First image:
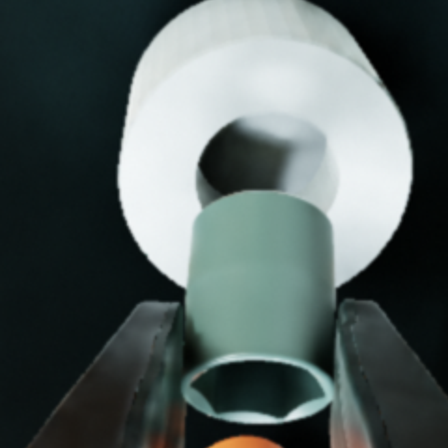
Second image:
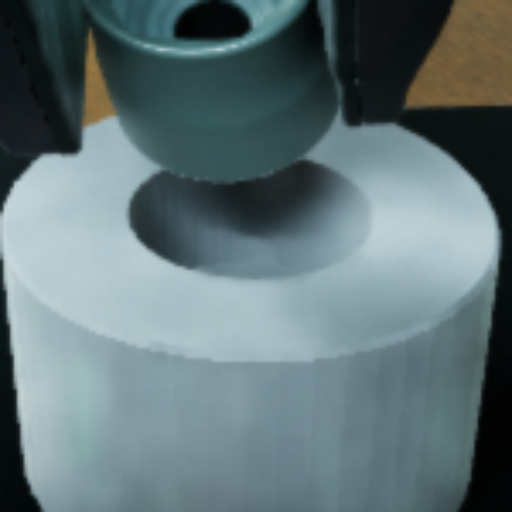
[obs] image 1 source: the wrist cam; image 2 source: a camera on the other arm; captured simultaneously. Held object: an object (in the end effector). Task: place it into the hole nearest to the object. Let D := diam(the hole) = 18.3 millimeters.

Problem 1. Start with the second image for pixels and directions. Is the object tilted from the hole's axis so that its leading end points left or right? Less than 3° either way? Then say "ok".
right
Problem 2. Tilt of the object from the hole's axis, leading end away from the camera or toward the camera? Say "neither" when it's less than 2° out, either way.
away
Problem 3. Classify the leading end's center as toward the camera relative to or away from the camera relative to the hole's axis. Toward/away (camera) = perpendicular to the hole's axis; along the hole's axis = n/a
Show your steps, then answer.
The second image: leading end at (228, 93), hole at (250, 212)
The first image: leading end at (262, 228), hole at (268, 179)
Let g be the gap along the axis, d the offset away from the second image's camera, and s the offset to the right in the second image
s ≈ -1.7 mm
In the second image it looks 9.2 mm out along the axis: 0.83 g + 0.56 d = 9.2
In the first image it looks 5.3 mm out along the axis: 0.43 g - 0.89 d + 0.18 s = 5.3
Solving: g = 11.6 mm, d = -0.7 mm
Final answer: toward
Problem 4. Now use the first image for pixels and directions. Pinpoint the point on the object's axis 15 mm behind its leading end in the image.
(259, 354)
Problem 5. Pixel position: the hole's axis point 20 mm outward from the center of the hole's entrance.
(285, 259)
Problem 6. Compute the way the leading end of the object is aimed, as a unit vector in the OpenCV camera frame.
[0.01, -0.71, 0.70]
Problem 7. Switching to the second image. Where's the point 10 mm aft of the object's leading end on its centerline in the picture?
(212, 27)
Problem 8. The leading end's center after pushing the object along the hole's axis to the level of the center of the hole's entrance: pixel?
(228, 217)
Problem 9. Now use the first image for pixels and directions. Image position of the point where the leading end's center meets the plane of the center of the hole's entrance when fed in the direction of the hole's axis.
(255, 185)
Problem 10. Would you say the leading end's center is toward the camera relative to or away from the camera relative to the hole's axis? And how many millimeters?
away, 0.4 mm
